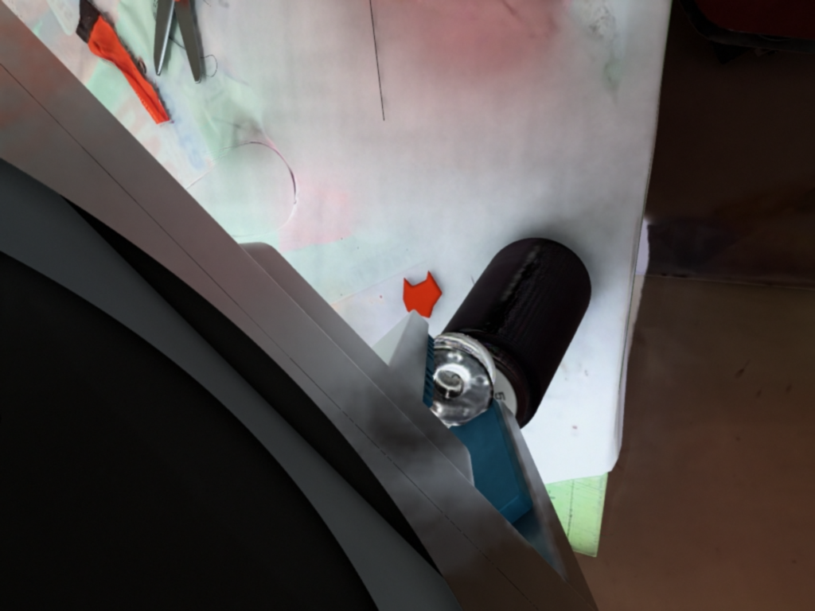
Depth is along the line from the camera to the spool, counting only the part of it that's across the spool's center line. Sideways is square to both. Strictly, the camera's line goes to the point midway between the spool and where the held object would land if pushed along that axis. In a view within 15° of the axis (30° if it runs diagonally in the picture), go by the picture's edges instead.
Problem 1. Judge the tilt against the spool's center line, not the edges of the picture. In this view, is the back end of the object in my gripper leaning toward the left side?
No
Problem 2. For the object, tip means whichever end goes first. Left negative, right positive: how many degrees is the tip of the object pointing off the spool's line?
-8°
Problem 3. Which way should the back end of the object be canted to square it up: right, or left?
It should be canted left.
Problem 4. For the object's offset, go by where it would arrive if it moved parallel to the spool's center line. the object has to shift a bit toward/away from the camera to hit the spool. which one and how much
away, 13.8 mm
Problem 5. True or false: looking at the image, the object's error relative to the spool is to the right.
False
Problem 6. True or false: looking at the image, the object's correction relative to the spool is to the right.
True
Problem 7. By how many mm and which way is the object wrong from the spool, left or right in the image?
8.0 mm left
